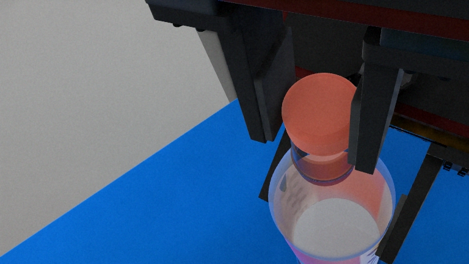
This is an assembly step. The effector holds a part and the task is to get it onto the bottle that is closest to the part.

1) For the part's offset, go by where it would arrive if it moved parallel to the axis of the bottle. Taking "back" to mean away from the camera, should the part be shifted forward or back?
forward
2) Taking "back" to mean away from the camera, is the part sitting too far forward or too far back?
too far back
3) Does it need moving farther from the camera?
No.
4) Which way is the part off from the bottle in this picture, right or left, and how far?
Right, 1.5 mm
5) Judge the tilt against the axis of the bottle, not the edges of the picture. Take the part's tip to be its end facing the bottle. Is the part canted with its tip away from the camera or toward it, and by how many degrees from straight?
Tip away from the camera, 4°
